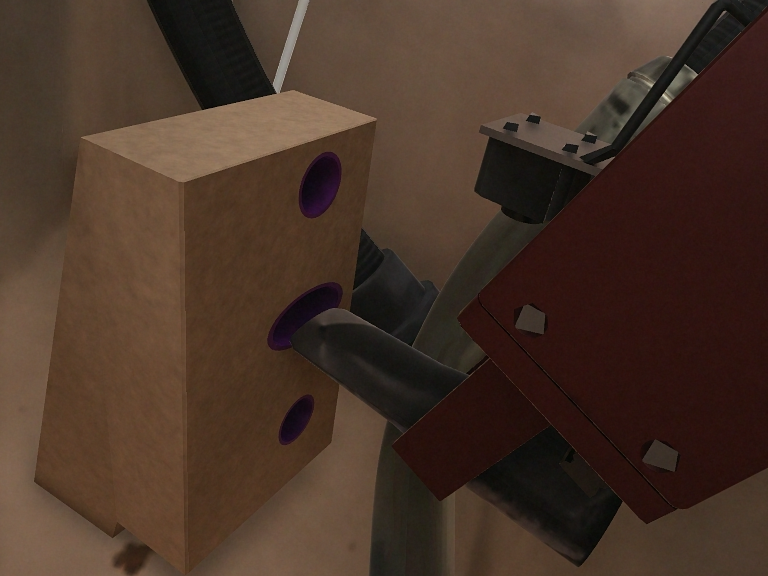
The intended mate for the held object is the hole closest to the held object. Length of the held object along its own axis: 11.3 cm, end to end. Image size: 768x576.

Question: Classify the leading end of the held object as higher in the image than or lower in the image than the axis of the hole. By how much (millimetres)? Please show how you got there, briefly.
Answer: Leading end at (314, 324), hole at (307, 315)
Gap along the axis ≈ 2.7 mm
Pushed straight in, it lands at (308, 321)
Its miss has a component of 5.1 px toward the bottom of the picture
Scale that way ≈ 2.82 px/mm
Offset = 5.1 / 2.82 = 1.8 mm
So: Lower, 1.8 mm
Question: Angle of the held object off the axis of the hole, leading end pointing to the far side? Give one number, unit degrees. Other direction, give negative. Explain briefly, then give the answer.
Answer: Leading end at (314, 324)
50 mm back along its center line: (430, 401)
If it were straight, that would be at (435, 387)
The difference has a component of 3.4 px to the far side
At about 0.85 px/mm, that's 3.4 / 0.85 = 4.0 mm
Its rear end leans asin(4.0 / 50) = 5° that way, so its leading end points to the near side
So: -5
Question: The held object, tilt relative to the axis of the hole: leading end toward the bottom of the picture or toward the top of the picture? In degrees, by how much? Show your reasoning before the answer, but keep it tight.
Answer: Leading end at (314, 324)
50 mm back along its center line: (430, 401)
If it were straight, that would be at (435, 387)
The difference has a component of 14.8 px toward the bottom of the picture
At about 3.07 px/mm, that's 14.8 / 3.07 = 4.8 mm
Its rear end leans asin(4.8 / 50) = 6° that way, so its leading end points toward the top of the picture
So: Up, 6 deg
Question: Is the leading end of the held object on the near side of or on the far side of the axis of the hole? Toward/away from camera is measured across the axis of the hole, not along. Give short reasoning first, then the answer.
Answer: Leading end at (314, 324), hole at (307, 315)
Gap along the axis ≈ 2.7 mm
Pushed straight in, it lands at (308, 321)
Its miss has a component of 3.2 px to the far side
Scale that way ≈ 1.34 px/mm
Offset = 3.2 / 1.34 = 2.4 mm
So: Far side
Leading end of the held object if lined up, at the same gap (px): (313, 318)
